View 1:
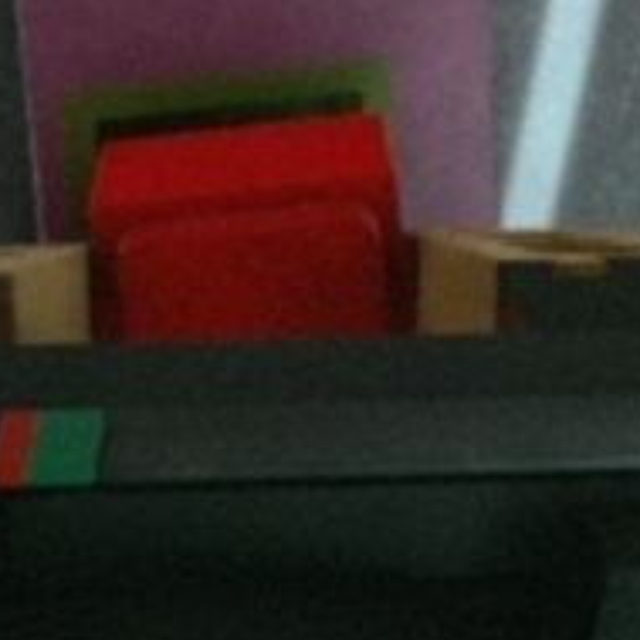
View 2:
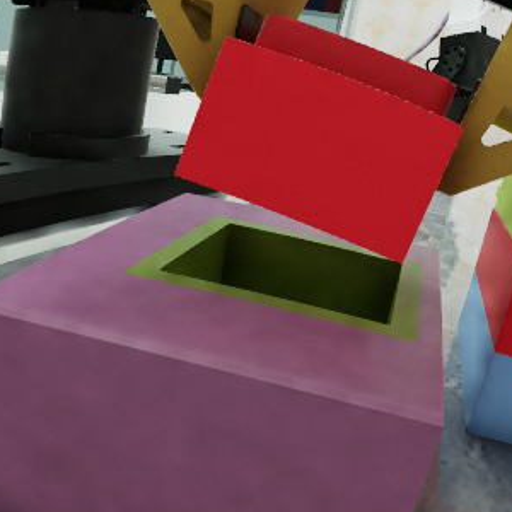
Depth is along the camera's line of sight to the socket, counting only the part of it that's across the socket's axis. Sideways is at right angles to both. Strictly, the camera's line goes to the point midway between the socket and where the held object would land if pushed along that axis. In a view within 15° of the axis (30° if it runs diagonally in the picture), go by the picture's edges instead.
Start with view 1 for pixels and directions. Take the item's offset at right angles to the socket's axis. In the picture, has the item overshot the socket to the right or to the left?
It has overshot to the right.
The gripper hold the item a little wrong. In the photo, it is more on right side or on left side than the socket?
Right side
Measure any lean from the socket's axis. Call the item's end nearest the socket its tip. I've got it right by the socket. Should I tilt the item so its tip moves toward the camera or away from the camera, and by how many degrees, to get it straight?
Tip away from the camera, 2°
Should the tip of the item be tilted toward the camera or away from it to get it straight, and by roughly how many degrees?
Away from the camera, 2°
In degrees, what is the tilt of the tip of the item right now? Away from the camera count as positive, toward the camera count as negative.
-2°
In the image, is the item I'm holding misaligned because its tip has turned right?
Yes
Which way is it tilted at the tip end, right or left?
right
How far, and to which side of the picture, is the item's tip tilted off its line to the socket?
11° to the right
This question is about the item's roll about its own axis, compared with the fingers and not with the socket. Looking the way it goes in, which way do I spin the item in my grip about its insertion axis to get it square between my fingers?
Clockwise
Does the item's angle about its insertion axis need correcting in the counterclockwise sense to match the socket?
No.
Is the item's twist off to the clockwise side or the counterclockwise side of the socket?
counterclockwise
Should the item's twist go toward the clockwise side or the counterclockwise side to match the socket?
clockwise
